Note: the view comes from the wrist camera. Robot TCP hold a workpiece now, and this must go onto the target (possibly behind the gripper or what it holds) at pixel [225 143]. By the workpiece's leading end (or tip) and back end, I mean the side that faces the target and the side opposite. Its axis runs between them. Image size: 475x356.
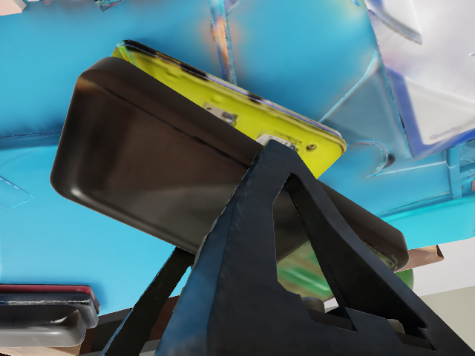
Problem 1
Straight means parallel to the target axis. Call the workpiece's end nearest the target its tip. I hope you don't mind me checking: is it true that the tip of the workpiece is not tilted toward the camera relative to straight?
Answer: Yes
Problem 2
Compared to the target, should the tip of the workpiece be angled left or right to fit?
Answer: Left.
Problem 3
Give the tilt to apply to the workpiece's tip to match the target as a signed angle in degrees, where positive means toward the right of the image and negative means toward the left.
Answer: -12°
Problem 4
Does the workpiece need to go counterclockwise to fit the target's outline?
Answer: Yes
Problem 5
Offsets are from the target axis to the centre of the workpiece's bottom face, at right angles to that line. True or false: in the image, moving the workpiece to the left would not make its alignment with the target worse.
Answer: True
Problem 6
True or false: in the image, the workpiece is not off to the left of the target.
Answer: True
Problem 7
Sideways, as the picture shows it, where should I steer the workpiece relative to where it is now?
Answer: Further left
